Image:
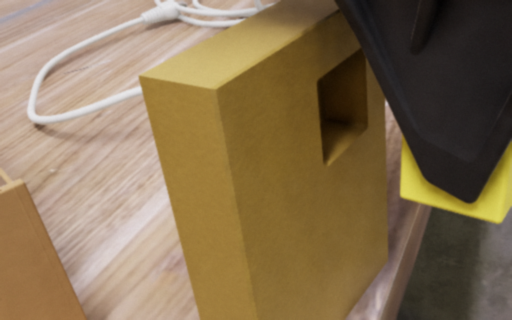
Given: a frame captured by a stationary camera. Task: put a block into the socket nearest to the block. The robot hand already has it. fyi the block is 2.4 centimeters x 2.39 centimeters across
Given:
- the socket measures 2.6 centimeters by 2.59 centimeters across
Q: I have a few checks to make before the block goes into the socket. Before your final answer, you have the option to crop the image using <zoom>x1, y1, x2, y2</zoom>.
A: <zoom>222, 0, 512, 290</zoom>
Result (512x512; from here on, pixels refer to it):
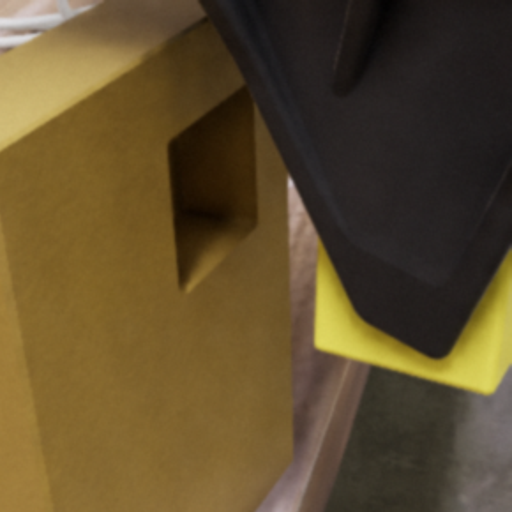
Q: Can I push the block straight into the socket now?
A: Not yet. Turn the block 3 degrees counterclockwise, as seen from its back end. Move the block 4 mm up in the image and 1 mm away from the camera. Then guide it straight in.
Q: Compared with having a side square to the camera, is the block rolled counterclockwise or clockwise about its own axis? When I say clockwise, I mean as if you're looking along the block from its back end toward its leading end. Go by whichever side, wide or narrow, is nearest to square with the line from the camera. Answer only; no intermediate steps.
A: counterclockwise
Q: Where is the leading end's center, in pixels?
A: x=349, y=238
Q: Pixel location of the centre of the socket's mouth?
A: x=216, y=188
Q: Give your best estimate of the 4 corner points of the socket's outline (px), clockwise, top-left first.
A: x=166, y=142, x=252, y=78, x=258, y=225, x=180, y=300
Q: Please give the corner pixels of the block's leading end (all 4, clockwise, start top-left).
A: x=316, y=192, x=386, y=130, x=376, y=276, x=311, y=350
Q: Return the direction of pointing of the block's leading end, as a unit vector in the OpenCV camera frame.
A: [-0.80, -0.22, 0.56]
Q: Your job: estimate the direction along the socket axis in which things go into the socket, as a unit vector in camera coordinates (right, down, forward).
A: [-0.80, -0.21, 0.56]
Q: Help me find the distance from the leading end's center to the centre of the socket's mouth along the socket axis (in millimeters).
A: 22 mm
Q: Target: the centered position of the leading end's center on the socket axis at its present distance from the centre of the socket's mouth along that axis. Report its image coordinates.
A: x=357, y=212
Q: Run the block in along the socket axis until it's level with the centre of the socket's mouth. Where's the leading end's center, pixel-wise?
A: x=209, y=211
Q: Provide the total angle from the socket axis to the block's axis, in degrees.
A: 1 degree
